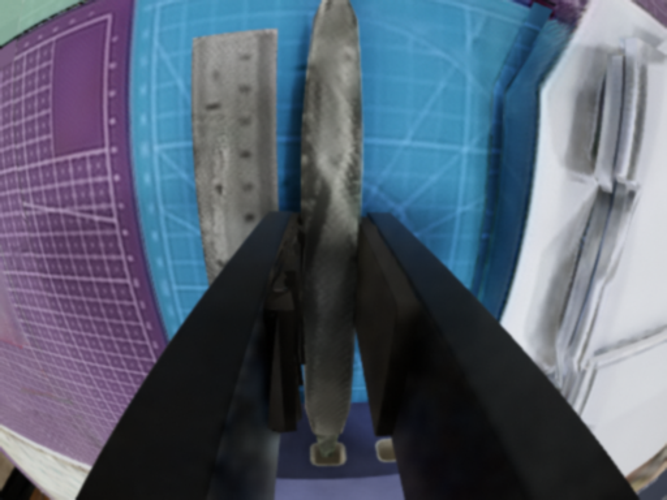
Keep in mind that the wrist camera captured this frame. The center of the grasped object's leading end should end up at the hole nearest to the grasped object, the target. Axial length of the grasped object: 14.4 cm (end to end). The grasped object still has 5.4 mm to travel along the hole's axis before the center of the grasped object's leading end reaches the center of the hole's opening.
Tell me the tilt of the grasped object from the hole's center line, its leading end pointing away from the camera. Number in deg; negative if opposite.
-7
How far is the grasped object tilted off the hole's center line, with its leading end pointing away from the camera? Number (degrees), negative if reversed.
-7
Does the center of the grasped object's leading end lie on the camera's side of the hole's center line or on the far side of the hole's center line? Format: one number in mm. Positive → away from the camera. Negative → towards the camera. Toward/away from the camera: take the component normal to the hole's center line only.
-4.5
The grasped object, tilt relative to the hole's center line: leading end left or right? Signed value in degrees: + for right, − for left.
0
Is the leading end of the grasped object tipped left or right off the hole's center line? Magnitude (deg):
0°
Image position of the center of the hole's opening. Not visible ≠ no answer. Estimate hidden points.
(327, 453)
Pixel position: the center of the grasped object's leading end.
(327, 456)
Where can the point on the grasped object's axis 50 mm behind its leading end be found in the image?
(328, 347)
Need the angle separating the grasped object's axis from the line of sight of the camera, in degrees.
37°
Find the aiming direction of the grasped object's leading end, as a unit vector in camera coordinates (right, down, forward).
[-0.02, 0.97, 0.25]
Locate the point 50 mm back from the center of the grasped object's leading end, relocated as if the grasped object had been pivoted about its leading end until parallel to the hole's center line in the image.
(327, 361)
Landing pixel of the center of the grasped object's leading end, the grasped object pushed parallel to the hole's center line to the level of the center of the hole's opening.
(327, 463)
